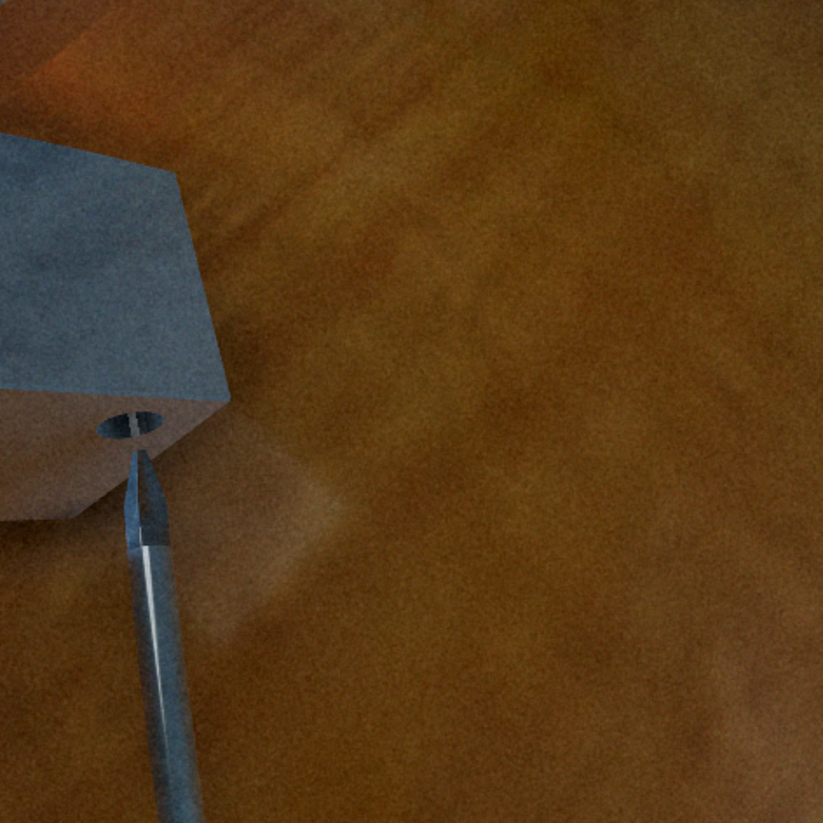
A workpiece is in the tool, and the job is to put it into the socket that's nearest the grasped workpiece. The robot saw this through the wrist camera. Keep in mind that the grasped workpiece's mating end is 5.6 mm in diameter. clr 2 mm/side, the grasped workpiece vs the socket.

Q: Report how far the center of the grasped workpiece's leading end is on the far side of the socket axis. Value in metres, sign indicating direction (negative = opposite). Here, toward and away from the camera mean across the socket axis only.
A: -0.005
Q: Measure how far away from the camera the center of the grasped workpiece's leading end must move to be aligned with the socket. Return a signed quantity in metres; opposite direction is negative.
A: 0.005
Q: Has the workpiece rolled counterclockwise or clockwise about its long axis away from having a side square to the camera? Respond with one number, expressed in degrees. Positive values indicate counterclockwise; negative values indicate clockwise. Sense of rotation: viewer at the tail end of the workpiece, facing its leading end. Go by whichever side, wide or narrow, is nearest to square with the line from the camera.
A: -28.5
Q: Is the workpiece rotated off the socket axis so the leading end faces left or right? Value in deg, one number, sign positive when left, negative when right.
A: -5.0
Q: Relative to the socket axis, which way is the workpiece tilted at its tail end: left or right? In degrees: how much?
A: 5.0° left
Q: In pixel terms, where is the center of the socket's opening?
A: x=130, y=425
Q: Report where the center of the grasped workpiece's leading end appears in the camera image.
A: x=139, y=450
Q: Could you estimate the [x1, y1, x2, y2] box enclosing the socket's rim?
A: [96, 411, 163, 438]
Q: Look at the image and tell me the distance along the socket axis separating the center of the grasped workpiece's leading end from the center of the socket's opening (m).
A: 0.006
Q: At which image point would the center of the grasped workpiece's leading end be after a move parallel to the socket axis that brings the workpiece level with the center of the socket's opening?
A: x=132, y=411
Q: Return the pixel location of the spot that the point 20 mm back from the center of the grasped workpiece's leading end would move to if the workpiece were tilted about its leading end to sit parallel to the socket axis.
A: x=169, y=603
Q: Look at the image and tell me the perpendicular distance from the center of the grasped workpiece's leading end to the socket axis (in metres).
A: 0.005
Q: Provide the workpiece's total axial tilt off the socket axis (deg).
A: 5.0
